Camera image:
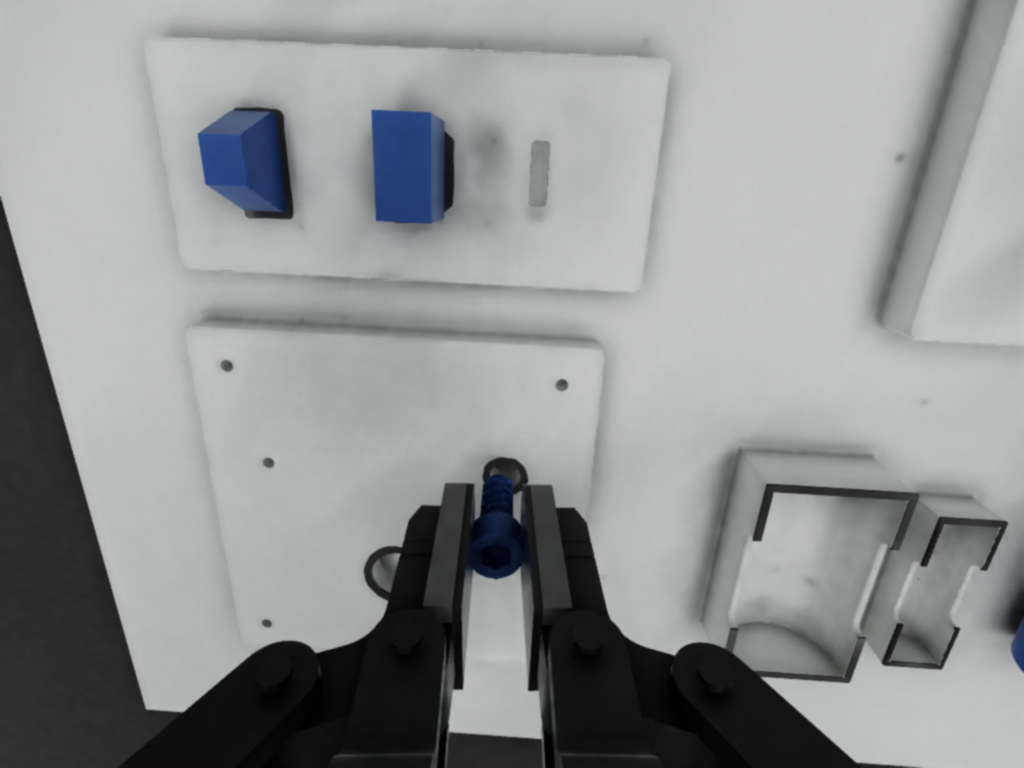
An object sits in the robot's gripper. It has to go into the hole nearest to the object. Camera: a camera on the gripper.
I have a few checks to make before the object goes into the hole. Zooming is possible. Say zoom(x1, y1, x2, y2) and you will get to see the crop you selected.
zoom(420, 430, 550, 560)
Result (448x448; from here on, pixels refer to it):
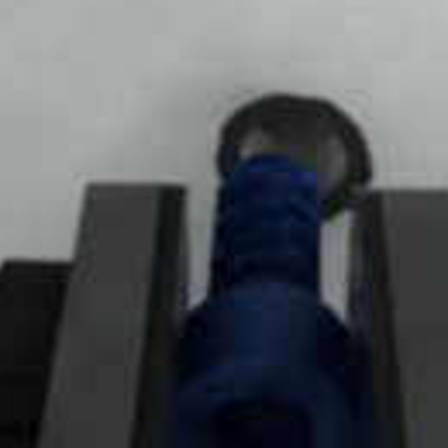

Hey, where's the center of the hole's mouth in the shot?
(293, 161)

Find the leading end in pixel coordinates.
(268, 194)

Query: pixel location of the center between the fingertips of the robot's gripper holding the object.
(268, 361)

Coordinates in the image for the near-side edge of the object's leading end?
(273, 148)

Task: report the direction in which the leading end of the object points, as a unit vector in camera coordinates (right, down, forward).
[-0.02, -0.38, 0.93]

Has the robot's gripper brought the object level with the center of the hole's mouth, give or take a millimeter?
no

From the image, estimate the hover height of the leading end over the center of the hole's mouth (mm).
7.7 mm

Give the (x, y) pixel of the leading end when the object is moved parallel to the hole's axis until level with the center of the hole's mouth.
(274, 144)

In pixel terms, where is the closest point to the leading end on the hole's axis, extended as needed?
(287, 212)

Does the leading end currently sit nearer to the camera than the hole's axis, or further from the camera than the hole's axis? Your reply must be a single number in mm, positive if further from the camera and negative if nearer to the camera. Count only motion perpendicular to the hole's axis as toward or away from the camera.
-1.5

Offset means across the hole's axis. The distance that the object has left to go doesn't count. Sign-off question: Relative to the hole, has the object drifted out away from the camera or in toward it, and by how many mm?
In toward the camera, 1.5 mm

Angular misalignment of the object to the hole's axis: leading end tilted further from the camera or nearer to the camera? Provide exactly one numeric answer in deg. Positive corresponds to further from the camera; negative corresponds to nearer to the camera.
-0.9

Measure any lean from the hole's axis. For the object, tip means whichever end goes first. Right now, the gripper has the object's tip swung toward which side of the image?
Left

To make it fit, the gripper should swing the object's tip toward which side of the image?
Right

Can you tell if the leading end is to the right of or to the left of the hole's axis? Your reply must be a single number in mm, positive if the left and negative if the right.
1.7

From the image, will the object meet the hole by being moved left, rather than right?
No
